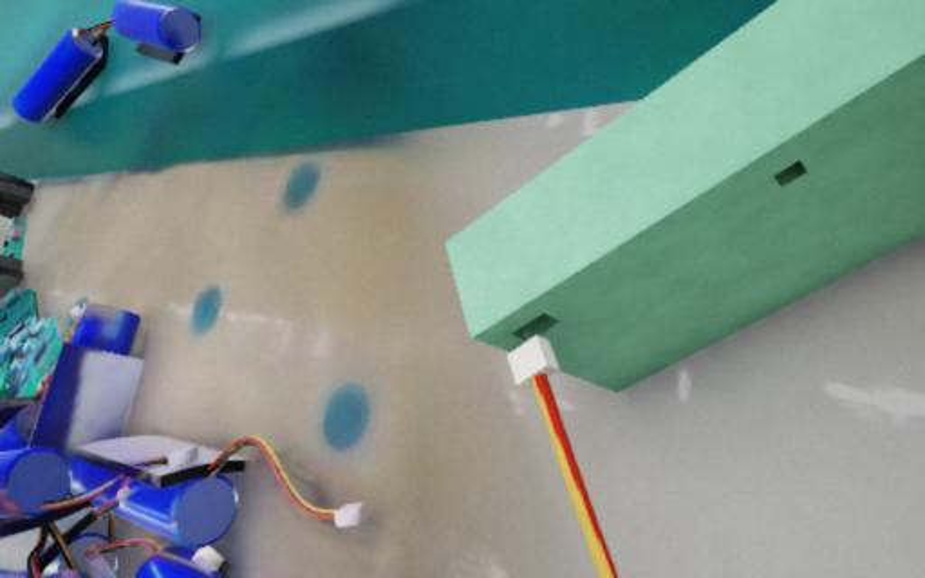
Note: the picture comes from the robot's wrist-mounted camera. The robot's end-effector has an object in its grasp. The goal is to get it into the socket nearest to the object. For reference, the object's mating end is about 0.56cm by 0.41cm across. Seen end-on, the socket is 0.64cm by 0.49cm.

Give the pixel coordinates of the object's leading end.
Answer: (529, 347)
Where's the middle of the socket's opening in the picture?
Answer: (536, 327)
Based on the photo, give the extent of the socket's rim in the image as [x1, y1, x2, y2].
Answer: [511, 314, 559, 339]
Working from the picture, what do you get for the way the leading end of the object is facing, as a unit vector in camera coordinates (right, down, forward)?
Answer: [-0.17, -0.76, 0.63]
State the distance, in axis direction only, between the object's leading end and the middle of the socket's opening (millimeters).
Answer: 4.0
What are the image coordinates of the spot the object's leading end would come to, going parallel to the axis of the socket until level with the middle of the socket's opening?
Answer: (521, 323)
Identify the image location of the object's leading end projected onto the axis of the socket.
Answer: (543, 351)
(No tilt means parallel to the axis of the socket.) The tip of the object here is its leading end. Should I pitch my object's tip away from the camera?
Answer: No.
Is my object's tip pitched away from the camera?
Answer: Yes.
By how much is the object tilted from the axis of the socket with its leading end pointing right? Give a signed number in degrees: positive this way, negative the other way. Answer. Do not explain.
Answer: 2
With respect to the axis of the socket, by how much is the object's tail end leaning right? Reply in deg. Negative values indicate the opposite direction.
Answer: -2
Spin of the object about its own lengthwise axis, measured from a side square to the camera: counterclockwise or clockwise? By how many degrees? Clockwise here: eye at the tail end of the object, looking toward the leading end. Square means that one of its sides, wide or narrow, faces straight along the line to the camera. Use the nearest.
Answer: 33° counterclockwise
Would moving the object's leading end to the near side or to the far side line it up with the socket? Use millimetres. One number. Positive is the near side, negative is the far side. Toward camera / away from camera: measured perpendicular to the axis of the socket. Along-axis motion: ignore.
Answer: -2.6
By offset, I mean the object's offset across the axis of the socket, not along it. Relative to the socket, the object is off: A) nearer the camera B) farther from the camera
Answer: A
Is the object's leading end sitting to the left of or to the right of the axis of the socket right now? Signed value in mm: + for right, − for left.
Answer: -1.9
